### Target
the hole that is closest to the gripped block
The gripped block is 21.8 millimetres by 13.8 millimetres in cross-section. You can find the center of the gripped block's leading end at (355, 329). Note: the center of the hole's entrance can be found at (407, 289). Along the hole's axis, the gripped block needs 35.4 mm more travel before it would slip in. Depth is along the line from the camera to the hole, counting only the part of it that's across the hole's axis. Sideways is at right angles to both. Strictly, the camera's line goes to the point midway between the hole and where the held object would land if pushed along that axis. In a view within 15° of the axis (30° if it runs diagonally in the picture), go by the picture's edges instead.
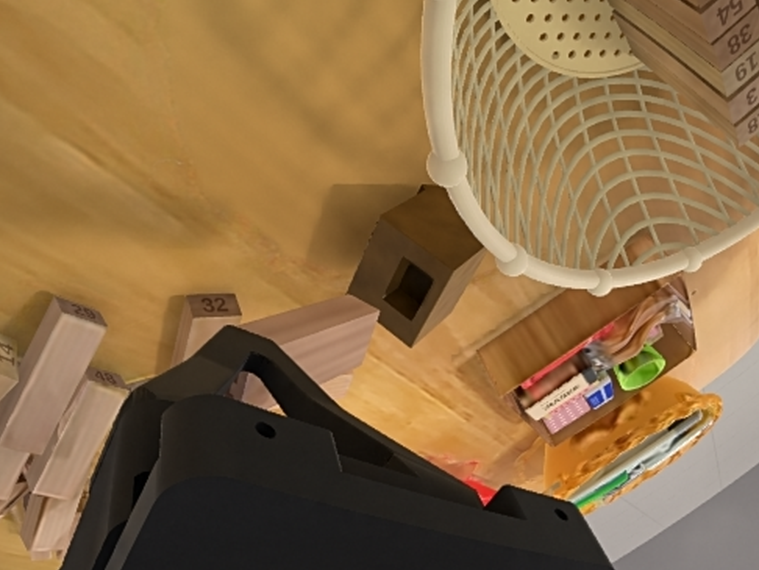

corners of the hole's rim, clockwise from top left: (402, 255), (435, 279), (411, 322), (381, 298)
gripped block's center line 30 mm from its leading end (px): (304, 348)
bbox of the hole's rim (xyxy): [381, 255, 435, 322]
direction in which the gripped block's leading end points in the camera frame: [0.55, -0.18, 0.82]
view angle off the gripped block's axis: 34°
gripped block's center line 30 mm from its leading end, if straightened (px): (300, 371)
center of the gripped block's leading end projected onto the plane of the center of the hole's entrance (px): (408, 289)
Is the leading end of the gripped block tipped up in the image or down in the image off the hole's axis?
down
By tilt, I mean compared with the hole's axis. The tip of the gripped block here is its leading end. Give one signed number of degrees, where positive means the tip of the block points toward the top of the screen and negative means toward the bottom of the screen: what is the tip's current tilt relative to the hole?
-9
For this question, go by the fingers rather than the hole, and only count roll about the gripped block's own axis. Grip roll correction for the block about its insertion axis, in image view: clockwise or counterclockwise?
clockwise
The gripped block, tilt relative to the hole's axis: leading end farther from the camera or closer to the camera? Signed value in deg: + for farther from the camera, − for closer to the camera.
13
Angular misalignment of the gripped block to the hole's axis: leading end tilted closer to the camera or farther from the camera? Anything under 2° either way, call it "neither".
farther
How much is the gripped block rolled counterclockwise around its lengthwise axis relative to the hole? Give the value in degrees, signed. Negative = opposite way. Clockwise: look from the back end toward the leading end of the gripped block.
13
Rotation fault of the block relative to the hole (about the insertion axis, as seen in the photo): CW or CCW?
CCW
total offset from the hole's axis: 0.6 mm
